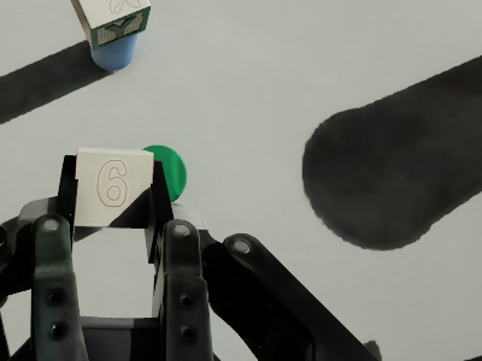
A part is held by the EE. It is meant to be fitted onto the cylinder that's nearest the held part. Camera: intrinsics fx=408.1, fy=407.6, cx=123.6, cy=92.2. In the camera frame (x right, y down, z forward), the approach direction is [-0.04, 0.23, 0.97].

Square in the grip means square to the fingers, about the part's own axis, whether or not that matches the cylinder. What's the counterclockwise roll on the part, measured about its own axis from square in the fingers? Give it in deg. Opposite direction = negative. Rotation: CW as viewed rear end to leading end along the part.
1

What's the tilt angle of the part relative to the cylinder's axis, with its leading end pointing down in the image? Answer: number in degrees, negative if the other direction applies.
-8

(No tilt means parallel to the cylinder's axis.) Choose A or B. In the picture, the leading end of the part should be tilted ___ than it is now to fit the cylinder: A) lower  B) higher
A

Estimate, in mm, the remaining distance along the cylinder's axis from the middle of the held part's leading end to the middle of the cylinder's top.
Unclear from nearly end-on: probably 0 to 19 mm. A look from the side would settle it.
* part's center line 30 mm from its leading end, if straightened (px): [109, 179]

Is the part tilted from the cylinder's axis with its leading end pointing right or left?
left
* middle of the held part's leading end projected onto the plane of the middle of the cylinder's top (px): [108, 180]
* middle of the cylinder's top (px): [157, 175]
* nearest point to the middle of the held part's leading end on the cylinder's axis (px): [159, 174]
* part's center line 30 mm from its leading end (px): [113, 190]
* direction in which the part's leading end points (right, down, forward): [-0.10, 0.09, 0.99]

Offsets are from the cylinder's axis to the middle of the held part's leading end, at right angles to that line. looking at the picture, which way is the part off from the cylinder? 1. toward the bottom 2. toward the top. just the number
1
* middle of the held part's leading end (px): [108, 180]
